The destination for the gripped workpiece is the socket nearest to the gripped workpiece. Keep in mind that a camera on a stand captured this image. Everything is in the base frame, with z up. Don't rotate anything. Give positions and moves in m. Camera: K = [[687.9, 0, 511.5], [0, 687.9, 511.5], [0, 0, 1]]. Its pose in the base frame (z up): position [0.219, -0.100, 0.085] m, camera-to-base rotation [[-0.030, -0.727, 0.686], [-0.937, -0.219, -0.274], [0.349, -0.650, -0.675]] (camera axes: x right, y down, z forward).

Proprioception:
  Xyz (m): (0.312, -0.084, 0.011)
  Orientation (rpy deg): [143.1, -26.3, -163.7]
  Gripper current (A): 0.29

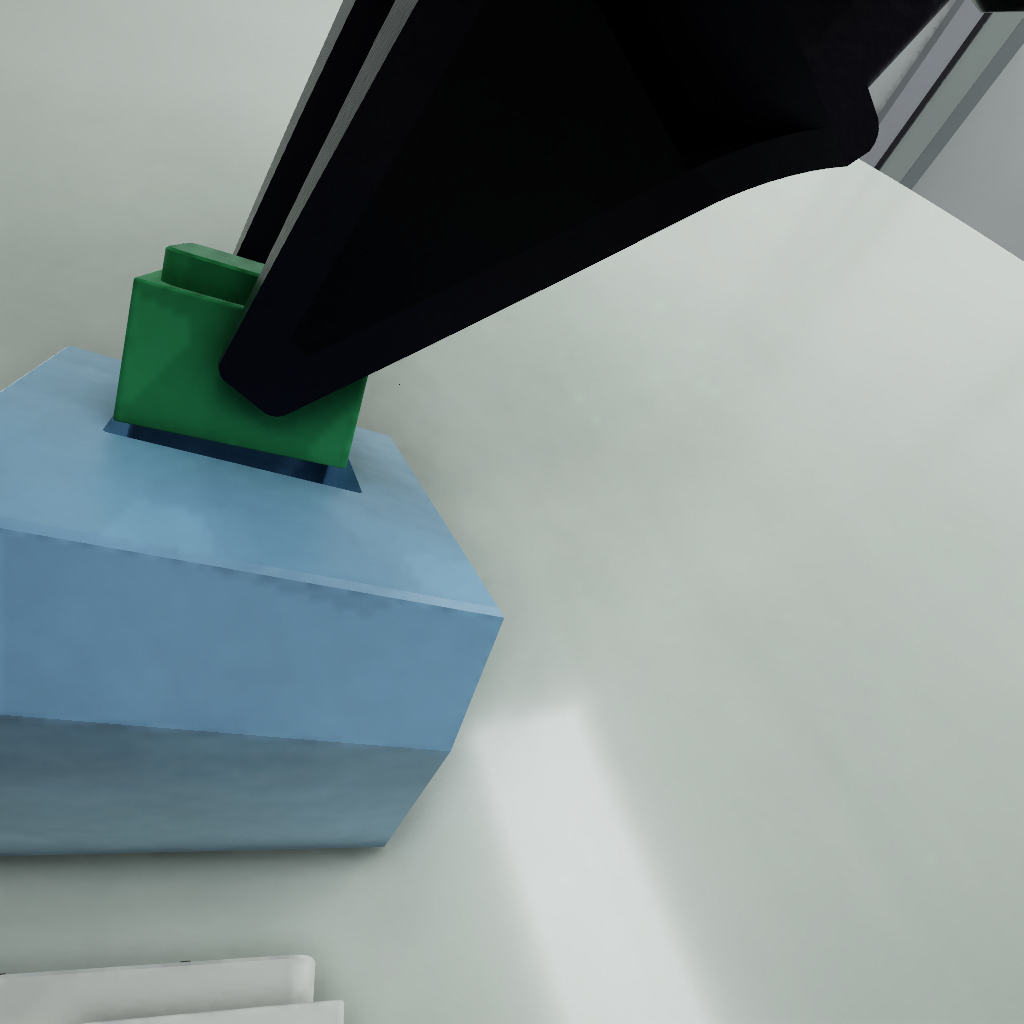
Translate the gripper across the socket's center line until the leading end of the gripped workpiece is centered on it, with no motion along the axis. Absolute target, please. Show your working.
Now at (0.312, -0.084, 0.011)
Move by (-0.001, -0.001, 0.001)
x: 0.312 - 0.001 = 0.311
y: -0.084 - 0.001 = -0.085
z: 0.011 + 0.001 = 0.012
Final answer: (0.311, -0.085, 0.012)
